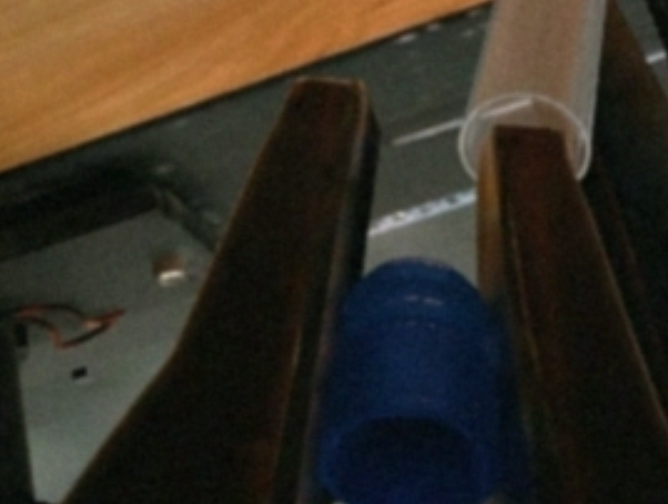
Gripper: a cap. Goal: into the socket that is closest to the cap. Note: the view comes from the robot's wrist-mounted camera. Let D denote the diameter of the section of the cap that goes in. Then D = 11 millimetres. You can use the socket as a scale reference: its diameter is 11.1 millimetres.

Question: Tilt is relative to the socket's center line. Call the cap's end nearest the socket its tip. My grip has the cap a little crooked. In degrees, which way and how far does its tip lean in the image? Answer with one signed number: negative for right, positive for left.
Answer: 8°
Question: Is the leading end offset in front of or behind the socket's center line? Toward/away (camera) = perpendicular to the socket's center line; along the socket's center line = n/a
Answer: in front
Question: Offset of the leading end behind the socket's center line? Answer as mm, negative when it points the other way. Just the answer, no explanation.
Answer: -1
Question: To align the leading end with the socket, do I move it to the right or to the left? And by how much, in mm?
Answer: right, 6 mm
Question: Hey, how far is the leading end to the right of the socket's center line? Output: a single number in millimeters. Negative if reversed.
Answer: -6
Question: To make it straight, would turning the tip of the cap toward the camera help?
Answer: No
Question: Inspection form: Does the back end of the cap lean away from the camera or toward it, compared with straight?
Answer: The back end leans 4° away from the camera.
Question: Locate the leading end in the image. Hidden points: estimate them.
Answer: (416, 299)
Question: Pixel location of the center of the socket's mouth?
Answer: (523, 148)
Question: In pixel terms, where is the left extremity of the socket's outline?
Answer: (462, 135)
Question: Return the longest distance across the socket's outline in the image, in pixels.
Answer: 124 px
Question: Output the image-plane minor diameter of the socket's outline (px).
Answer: 101 px
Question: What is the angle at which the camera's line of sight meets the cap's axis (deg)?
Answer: 45 degrees
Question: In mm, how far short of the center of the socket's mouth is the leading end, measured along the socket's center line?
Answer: 26 mm
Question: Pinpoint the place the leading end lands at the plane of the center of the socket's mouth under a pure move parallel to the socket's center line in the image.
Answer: (460, 122)
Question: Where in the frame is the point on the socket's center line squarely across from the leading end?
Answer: (490, 330)
